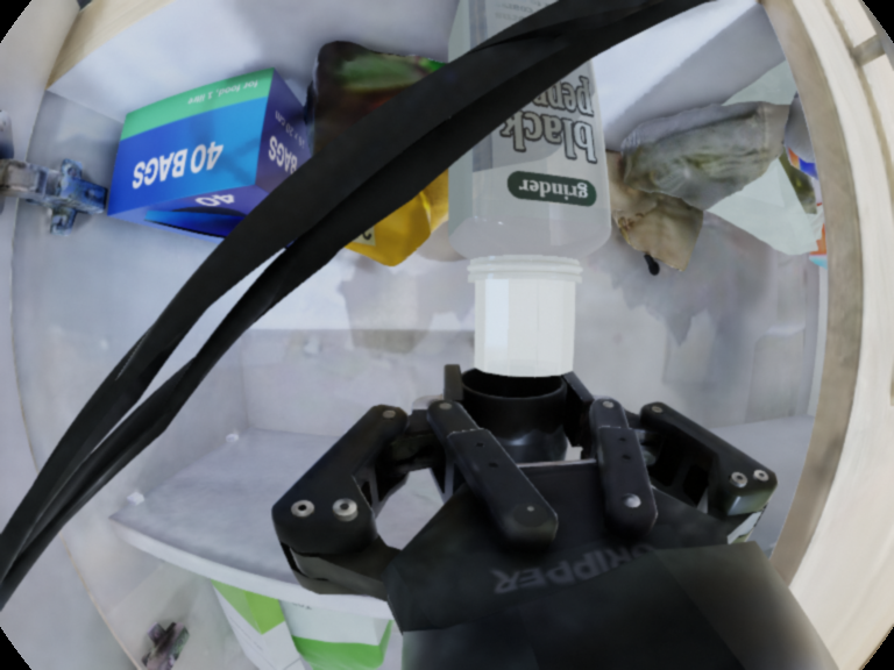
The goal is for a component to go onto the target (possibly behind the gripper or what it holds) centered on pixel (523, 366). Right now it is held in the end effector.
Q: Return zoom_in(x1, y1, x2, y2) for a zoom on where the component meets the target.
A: zoom_in(390, 280, 580, 470)
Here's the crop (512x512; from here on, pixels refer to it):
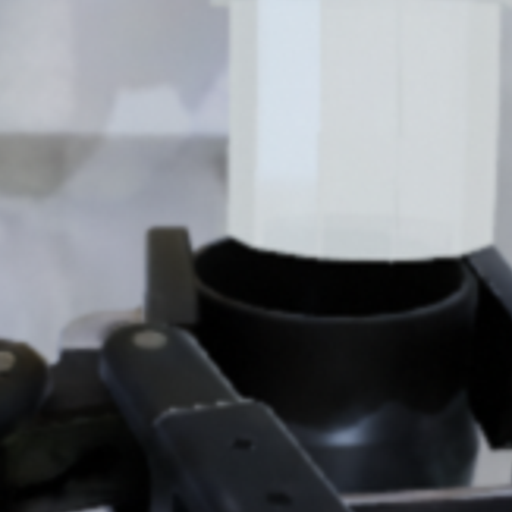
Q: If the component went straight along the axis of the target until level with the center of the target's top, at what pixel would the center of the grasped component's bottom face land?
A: (330, 232)
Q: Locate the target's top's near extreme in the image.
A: (362, 261)
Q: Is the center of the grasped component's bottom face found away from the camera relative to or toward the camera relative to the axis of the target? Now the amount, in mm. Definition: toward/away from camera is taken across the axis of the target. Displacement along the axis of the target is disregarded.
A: Hard to tell from this view: probably between 2.0 mm toward and 10.0 mm away. A closer look or another angle would help.
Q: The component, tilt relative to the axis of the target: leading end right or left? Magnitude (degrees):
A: Right, 1 degree
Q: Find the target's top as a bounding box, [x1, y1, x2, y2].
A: [231, 211, 491, 261]
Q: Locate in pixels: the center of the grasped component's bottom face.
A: (329, 266)
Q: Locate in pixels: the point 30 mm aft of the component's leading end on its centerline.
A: (319, 434)
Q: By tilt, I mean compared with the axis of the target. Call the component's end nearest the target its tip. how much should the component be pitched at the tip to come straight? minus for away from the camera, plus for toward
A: -6°
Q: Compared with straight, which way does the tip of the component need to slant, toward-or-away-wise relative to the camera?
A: Away from the camera
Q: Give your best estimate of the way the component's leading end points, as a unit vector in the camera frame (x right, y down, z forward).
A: [-0.01, -0.98, -0.21]
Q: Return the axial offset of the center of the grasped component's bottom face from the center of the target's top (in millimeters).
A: 5.5 mm
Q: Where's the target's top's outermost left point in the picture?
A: (228, 229)
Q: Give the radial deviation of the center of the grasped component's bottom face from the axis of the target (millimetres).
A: 4.7 mm
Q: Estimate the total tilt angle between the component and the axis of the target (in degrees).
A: 6 degrees
